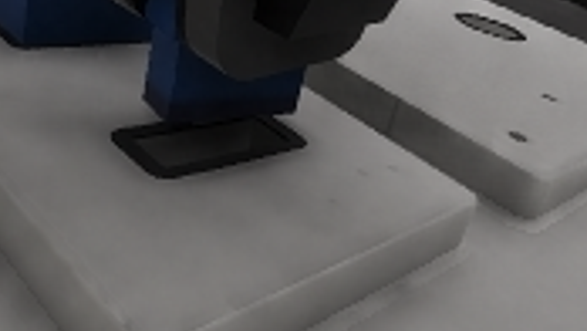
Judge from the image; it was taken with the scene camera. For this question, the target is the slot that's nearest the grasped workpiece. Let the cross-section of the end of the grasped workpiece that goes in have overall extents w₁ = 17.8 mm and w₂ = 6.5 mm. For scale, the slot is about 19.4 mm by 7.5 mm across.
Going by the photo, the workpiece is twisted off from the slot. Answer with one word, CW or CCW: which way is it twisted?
CW
